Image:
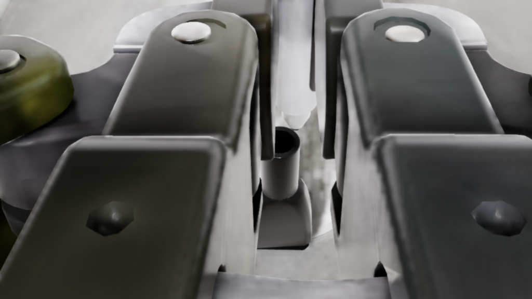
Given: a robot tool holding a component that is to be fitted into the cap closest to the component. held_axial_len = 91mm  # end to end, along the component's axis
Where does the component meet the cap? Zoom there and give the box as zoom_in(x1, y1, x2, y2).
zoom_in(230, 10, 380, 160)
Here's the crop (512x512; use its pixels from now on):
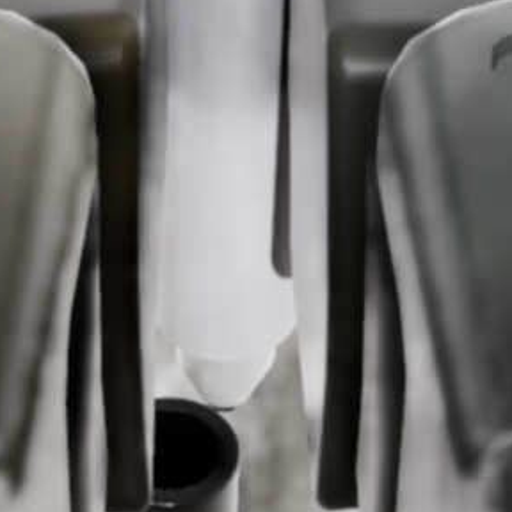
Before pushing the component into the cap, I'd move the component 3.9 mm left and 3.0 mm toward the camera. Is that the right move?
No. Swing the component's back end 12.2 deg away from the camera, pivoting on its leading end. Then make that move, and guide it straight in.
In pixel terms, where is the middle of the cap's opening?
(169, 449)
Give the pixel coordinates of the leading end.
(224, 409)
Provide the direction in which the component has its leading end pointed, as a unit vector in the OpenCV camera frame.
[0.03, 0.44, 0.90]
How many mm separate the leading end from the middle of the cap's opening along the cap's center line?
1.0 mm
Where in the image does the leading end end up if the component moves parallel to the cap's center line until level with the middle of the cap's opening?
(224, 418)
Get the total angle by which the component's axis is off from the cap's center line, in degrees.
12.3 deg
